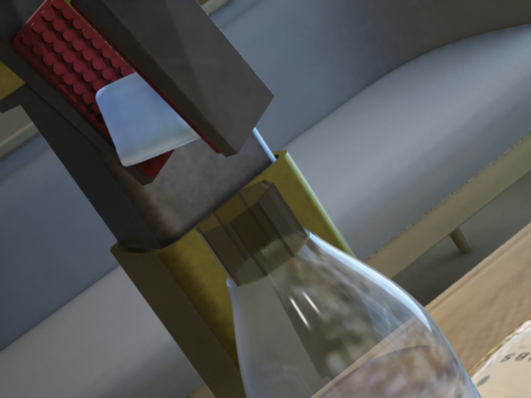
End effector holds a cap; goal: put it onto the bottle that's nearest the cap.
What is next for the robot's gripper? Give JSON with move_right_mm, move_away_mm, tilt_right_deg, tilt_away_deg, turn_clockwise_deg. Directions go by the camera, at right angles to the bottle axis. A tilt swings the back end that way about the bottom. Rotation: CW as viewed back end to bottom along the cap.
{"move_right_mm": 3.9, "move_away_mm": -1.6, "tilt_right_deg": -11, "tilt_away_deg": -8, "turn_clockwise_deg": 0}
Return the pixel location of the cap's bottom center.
[176, 146]
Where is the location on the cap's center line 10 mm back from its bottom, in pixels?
[162, 113]
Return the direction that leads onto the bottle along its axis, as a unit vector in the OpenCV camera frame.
[0.53, 0.81, 0.25]
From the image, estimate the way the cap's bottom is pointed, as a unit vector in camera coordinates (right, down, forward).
[0.38, 0.92, 0.11]
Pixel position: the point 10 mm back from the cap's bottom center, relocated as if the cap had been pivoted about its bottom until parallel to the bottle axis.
[156, 116]
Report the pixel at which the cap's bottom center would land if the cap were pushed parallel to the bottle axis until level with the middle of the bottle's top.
[221, 212]
